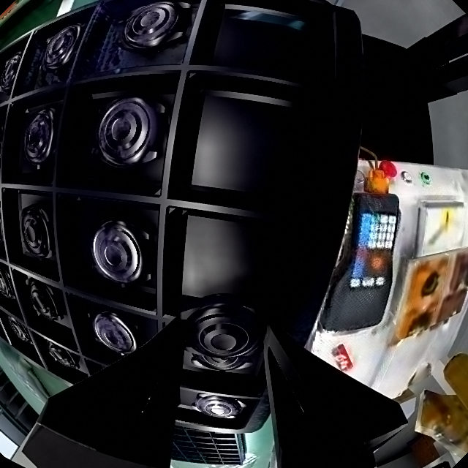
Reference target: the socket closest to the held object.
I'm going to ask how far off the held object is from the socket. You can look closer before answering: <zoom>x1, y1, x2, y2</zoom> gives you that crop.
<zoom>60, 140, 340, 420</zoom>
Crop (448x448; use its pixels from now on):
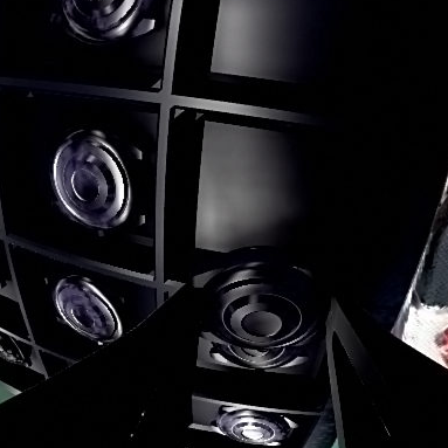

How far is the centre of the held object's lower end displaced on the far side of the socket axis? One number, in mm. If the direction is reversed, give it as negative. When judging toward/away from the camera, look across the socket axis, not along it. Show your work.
Leading end at (262, 293), socket at (276, 223)
Gap along the axis ≈ 6.1 mm
Pushed straight in, it lands at (264, 281)
Its miss has a component of 59.3 px to the far side
Scale that way ≈ 2.74 px/mm
Offset = 59.3 / 2.74 = 21.6 mm
So: 21.6

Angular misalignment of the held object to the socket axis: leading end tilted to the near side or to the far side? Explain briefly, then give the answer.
If it were straight, the held object would be seen about 38° from end-on
It's seen about 46° from end-on
Its tail end leans 46 - 38 = 8° to the far side, so its leading end points to the near side
So: near side

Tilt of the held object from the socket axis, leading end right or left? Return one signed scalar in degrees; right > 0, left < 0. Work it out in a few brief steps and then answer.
Leading end at (262, 293)
10 mm back along its center line: (262, 317)
If it were straight, that would be at (260, 313)
The difference has a component of 2.7 px right
At about 3.53 px/mm, that's 2.7 / 3.53 = 0.8 mm
Its tail end leans asin(0.8 / 10) = 5° that way, so its leading end points left
So: -5

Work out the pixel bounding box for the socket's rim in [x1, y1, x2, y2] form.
[164, 106, 410, 312]

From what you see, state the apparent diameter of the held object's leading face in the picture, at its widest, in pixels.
129

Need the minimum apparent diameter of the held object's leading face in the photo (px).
89
